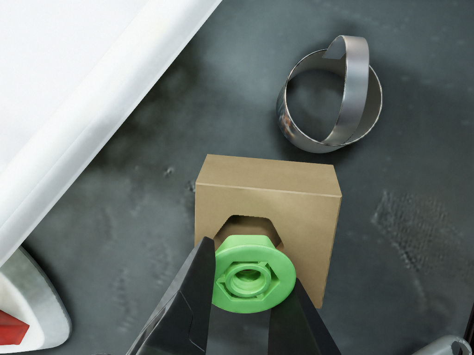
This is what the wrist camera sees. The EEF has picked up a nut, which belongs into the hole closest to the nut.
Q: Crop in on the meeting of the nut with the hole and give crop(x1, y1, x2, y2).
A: crop(200, 150, 350, 300)
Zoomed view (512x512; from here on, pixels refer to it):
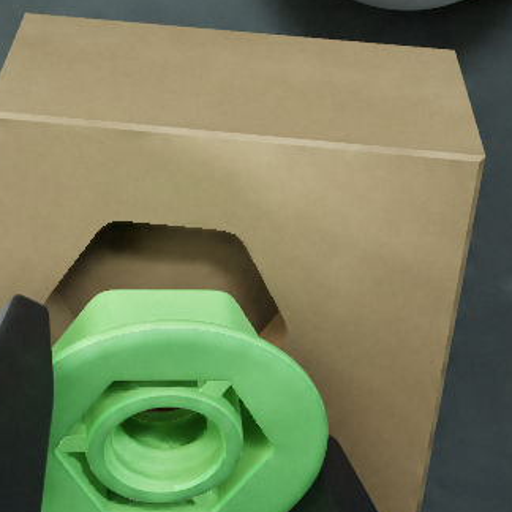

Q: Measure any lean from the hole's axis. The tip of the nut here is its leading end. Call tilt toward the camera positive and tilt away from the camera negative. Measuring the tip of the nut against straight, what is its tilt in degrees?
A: +8°

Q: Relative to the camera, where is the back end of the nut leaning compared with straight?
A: Away from the camera

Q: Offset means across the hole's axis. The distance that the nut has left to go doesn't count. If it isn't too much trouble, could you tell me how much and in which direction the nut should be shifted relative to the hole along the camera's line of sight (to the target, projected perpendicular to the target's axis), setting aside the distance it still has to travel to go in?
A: 1.7 mm toward the camera

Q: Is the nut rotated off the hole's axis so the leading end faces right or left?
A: Left

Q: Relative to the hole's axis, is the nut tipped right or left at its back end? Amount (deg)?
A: 8 degrees right

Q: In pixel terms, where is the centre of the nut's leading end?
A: (157, 369)

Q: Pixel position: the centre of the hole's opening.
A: (164, 321)

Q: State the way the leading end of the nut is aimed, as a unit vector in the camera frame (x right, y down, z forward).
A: [-0.05, -0.55, 0.83]

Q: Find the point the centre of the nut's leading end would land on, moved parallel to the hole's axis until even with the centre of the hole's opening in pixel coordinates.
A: (162, 333)

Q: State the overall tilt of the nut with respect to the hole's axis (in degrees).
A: 12
